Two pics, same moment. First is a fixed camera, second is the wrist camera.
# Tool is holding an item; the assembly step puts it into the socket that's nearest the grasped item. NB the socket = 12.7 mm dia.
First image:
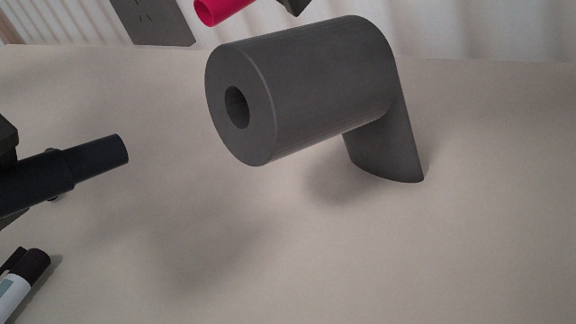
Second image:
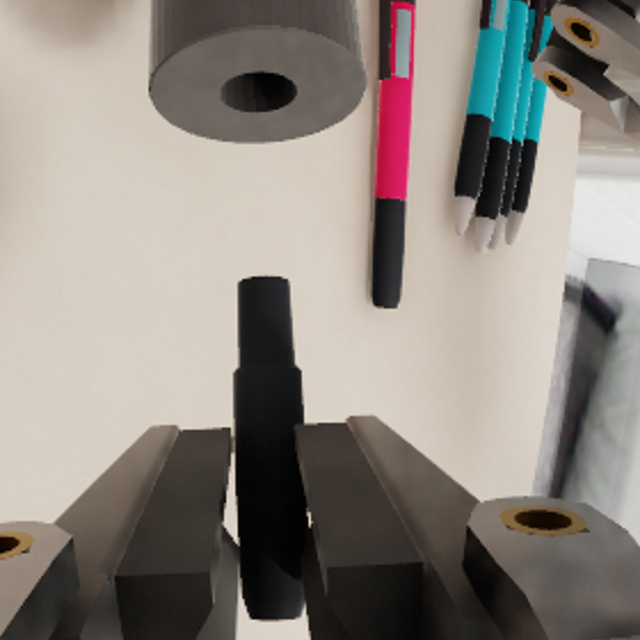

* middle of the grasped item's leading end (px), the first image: [120, 148]
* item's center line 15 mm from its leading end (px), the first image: [59, 170]
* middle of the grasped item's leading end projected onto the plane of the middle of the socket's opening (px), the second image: [254, 95]
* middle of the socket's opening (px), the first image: [236, 107]
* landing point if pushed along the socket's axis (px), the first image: [237, 110]
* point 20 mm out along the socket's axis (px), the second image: [263, 196]
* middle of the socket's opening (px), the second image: [258, 93]

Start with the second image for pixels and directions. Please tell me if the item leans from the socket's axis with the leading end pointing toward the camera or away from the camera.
toward
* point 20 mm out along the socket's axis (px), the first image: [173, 128]
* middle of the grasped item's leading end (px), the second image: [263, 283]
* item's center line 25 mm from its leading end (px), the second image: [270, 445]
